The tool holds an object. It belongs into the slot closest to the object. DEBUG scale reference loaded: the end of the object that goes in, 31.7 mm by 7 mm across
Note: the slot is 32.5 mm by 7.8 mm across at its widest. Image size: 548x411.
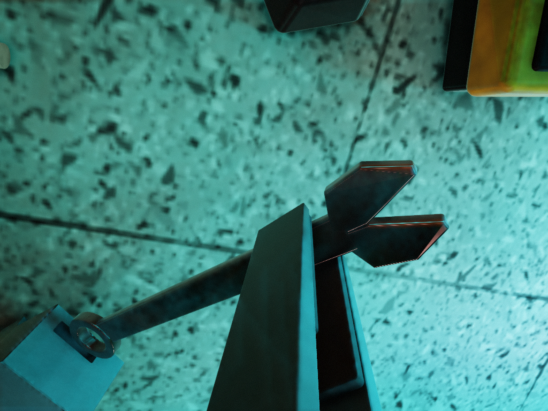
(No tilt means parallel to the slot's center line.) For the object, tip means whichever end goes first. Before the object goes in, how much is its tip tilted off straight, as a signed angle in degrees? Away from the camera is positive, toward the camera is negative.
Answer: +5°
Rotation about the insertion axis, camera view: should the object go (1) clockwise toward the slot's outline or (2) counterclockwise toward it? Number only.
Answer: 2
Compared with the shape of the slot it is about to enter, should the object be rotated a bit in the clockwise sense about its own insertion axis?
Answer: No
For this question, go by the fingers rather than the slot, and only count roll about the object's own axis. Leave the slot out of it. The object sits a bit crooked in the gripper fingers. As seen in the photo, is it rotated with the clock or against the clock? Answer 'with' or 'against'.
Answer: with
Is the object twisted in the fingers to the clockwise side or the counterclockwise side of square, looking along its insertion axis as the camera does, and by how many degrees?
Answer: the clockwise side, 6 degrees
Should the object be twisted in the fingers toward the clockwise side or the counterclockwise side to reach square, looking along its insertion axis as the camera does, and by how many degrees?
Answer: the counterclockwise side, 6 degrees
